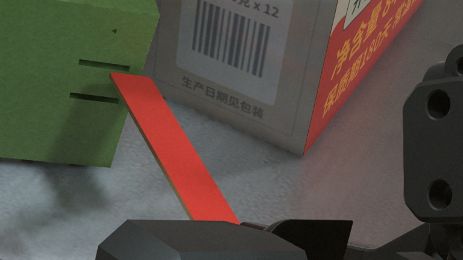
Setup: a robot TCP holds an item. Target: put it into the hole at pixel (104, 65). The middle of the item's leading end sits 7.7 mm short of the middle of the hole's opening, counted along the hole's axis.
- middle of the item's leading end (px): (129, 76)
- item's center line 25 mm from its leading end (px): (155, 119)
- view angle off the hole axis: 36°
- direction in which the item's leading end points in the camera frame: [-0.44, -0.67, 0.60]
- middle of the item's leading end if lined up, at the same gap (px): (106, 77)
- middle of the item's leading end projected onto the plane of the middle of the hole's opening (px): (126, 64)
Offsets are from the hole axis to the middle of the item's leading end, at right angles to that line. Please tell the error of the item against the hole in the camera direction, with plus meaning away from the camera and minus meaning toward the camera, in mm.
+1.4 mm
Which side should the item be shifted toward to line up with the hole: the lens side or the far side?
the lens side
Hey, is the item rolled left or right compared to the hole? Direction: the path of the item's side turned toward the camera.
right
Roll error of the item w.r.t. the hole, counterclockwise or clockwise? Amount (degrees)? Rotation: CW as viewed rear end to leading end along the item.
11° clockwise
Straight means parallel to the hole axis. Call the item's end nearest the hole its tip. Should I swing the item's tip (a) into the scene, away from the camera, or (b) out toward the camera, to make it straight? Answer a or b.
a
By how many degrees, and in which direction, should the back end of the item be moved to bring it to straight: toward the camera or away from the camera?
8°, toward the camera
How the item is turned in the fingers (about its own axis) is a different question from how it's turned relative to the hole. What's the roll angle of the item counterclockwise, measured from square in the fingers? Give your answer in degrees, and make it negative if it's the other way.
0
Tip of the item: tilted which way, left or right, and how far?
13° to the left
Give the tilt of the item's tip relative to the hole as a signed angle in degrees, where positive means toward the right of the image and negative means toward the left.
-13°
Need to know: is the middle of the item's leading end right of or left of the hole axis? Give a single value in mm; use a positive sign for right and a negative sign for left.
+8.4
